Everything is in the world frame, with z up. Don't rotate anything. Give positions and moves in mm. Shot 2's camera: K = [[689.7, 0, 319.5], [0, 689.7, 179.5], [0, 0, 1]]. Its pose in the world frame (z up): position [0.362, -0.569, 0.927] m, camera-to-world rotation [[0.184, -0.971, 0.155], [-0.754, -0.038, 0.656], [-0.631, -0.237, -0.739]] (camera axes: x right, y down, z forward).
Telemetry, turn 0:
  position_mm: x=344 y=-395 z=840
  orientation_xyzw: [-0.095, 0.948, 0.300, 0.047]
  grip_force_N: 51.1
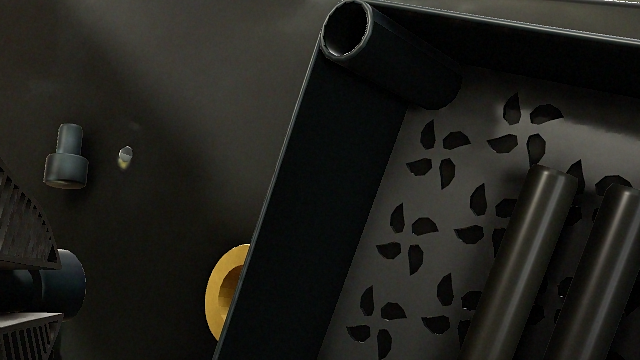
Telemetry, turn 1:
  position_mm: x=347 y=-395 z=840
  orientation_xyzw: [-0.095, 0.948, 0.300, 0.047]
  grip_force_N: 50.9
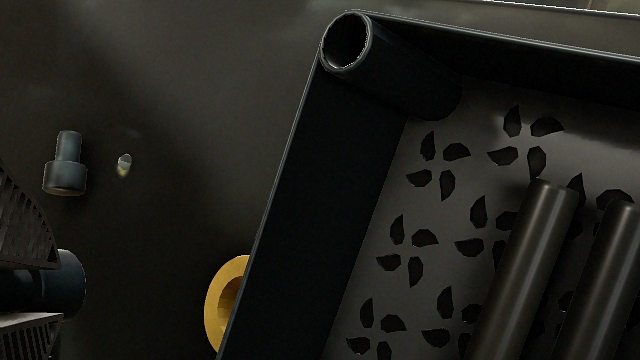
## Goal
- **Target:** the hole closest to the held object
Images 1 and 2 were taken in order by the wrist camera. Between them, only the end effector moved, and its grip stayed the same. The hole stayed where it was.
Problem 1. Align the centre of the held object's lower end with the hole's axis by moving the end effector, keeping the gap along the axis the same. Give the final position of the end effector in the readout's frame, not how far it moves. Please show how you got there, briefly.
Now at x=347 y=-395 z=840
Move by x=1 y=-10 z=0
x: 347 + 1 = 348
y: -395 - 10 = -405
z: 840 + 0 = 840
Final answer: x=348 y=-405 z=840
